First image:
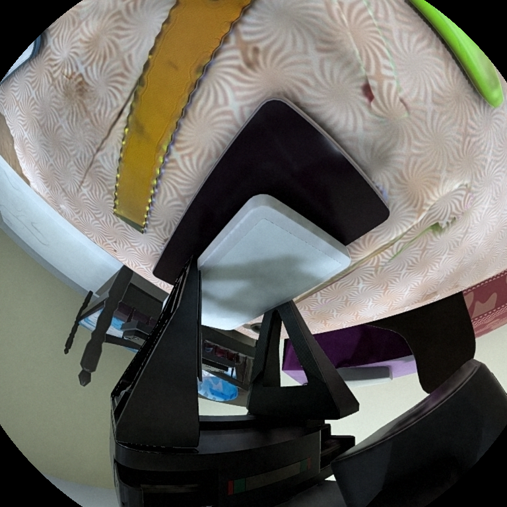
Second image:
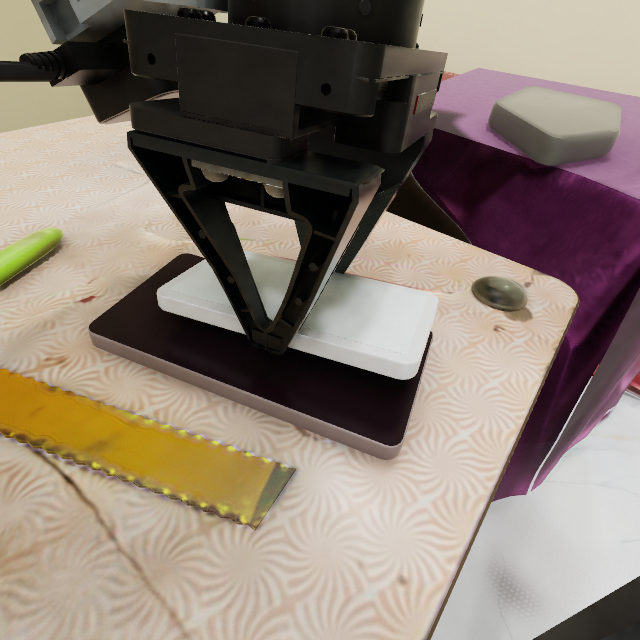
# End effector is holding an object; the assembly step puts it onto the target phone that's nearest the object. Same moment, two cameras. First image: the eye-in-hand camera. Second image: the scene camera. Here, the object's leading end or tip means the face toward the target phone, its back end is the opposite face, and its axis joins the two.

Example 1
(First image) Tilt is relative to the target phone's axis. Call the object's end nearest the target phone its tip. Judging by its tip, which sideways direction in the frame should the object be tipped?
Right
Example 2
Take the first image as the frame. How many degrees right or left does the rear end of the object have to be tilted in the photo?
9° left.
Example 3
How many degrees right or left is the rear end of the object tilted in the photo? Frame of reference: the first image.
9° right.
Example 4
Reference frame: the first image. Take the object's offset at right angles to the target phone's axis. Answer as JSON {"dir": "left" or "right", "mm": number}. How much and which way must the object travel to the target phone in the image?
{"dir": "left", "mm": 1.9}
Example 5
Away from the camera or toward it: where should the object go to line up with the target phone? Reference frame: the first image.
Toward it
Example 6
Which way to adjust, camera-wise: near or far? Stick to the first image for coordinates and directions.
Near.
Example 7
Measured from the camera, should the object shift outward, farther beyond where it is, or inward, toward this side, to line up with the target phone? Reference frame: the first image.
Inward
